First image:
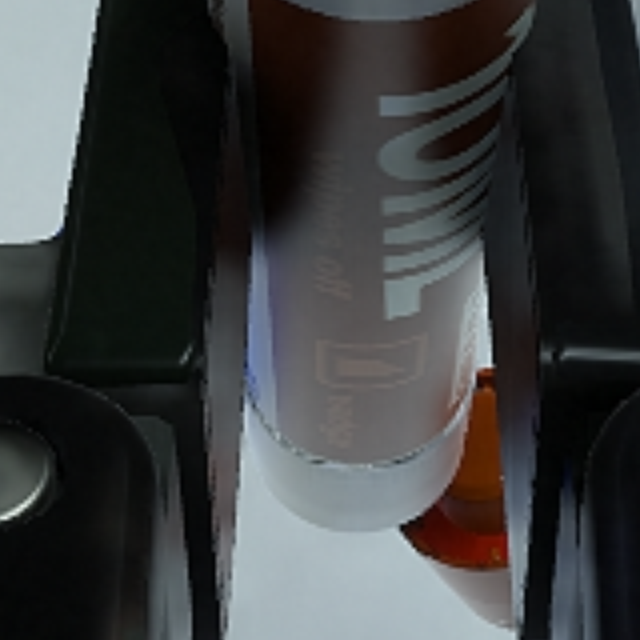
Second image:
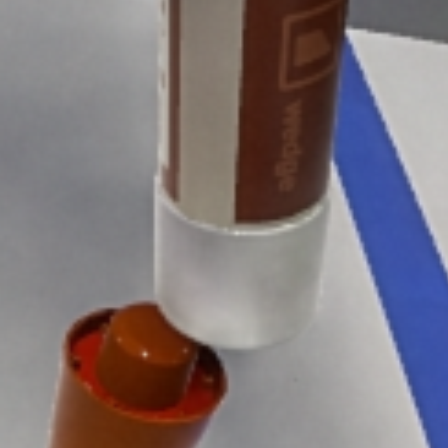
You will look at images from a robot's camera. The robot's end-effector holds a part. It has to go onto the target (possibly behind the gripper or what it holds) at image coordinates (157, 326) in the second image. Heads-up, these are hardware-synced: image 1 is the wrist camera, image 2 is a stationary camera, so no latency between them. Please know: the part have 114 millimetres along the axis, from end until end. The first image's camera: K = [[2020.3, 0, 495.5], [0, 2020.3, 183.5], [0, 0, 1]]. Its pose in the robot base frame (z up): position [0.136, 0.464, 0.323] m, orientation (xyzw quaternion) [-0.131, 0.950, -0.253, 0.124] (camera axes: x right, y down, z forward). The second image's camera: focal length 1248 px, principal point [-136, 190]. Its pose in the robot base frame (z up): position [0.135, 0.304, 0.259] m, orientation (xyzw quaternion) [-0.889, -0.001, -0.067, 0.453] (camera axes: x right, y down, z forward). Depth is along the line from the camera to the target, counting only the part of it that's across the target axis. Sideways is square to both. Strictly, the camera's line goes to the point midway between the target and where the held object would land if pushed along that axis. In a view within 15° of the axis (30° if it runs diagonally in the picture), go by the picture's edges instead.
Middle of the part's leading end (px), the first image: [357, 431]
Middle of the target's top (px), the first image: [477, 440]
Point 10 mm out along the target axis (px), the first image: [454, 389]
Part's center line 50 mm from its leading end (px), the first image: [366, 159]
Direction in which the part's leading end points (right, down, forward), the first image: [-0.07, 0.45, 0.89]
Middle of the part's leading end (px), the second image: [236, 296]
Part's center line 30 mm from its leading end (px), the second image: [248, 71]
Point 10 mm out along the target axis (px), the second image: [181, 257]
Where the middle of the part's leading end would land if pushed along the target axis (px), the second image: [229, 314]
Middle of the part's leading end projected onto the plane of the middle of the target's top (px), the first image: [364, 444]

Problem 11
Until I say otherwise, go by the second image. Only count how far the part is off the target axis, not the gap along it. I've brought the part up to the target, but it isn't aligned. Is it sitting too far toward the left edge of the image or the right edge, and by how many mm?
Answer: The right edge, 6.9 mm

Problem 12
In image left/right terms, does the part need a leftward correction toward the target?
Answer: Yes

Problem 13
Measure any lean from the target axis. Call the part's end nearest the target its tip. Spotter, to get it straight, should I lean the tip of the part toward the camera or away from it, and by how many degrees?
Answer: Toward the camera, 6.8°

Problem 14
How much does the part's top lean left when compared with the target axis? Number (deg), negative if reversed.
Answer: +13.1

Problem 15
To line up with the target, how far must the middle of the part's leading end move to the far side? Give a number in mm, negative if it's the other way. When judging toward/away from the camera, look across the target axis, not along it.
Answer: -6.8
